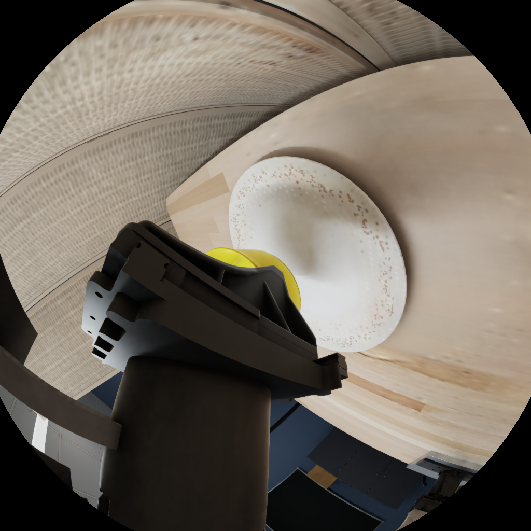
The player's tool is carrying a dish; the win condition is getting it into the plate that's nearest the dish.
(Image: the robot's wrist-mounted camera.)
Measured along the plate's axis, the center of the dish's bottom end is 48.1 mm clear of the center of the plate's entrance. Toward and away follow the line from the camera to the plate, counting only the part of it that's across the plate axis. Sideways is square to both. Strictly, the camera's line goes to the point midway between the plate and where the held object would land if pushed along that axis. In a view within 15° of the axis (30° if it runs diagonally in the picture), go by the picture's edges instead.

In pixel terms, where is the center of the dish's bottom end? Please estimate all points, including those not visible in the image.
(262, 294)
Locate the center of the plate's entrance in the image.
(295, 273)
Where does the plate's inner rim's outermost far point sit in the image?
(261, 298)
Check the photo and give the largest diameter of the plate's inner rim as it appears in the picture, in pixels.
205 px
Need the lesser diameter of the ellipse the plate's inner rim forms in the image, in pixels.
135 px
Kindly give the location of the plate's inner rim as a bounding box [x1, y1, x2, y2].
[233, 167, 397, 349]
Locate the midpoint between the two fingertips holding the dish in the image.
(273, 271)
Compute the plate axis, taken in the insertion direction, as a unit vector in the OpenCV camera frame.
[0.72, -0.48, 0.50]
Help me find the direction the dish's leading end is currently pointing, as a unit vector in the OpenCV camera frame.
[0.61, -0.23, 0.76]
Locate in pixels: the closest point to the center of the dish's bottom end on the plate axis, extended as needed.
(265, 296)
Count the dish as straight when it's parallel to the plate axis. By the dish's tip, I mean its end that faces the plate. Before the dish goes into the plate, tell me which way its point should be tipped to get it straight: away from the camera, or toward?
Toward
